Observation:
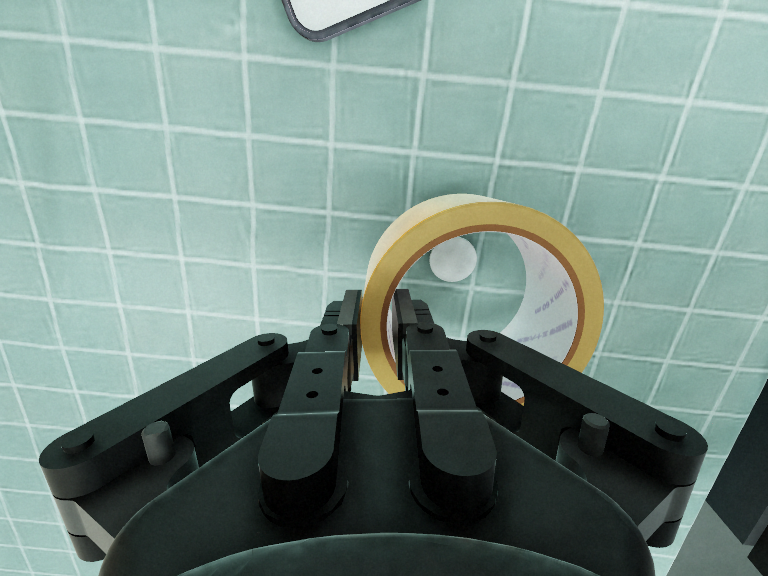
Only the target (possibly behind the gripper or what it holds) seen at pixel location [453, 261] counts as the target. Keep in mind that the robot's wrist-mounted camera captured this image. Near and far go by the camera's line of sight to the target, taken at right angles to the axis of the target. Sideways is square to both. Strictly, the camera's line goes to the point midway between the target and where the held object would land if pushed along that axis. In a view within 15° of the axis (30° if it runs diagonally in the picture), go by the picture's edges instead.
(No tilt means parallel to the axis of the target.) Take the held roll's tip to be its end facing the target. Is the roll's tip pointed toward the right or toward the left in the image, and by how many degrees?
Toward the left, 3.9°
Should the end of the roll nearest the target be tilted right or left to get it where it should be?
right
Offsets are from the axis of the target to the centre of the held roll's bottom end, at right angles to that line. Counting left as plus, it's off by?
4.4 mm
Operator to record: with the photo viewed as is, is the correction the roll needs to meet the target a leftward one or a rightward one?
Rightward
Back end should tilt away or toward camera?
away
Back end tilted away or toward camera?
toward
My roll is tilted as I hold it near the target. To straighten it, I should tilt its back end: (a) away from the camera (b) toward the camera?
a
